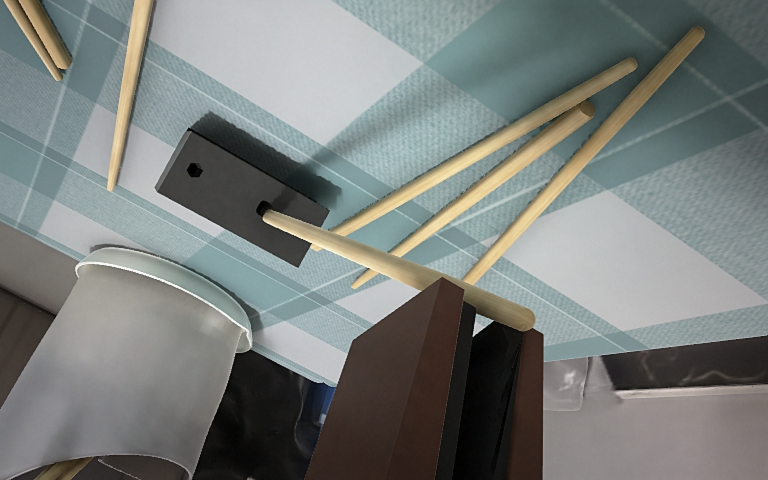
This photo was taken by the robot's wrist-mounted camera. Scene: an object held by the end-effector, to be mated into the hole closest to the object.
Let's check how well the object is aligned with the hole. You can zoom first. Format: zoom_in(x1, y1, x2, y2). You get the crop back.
zoom_in(220, 170, 320, 270)
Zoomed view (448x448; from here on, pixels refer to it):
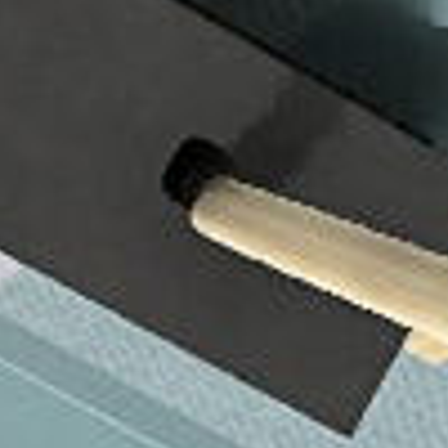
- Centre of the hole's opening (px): (202, 176)
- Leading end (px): (224, 210)
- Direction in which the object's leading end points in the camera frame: [-0.31, -0.10, 0.95]
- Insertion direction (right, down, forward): [-0.30, -0.12, 0.95]
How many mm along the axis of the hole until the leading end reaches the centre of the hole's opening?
Hard to tell from nearly end-on: about 0 to 25 mm. A look from the side would help.
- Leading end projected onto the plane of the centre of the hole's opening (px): (218, 207)
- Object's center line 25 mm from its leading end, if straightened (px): (278, 242)
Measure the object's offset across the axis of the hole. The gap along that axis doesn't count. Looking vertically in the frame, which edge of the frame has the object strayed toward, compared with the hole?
The bottom edge
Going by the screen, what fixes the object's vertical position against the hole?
Bring it higher
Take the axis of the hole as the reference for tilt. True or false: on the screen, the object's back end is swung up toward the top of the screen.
True
